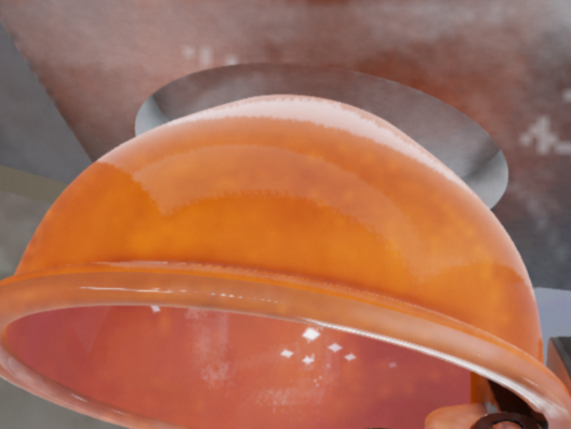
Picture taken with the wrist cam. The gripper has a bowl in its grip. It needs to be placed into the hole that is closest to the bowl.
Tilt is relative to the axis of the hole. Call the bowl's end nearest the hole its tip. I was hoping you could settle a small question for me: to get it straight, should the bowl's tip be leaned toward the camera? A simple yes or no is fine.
Yes
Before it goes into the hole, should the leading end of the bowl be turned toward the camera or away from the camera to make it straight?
toward
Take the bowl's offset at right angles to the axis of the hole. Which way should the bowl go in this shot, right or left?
It should go right.
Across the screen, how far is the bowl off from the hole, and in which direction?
2 mm to the left
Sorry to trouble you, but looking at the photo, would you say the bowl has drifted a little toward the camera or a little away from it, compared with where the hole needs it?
toward
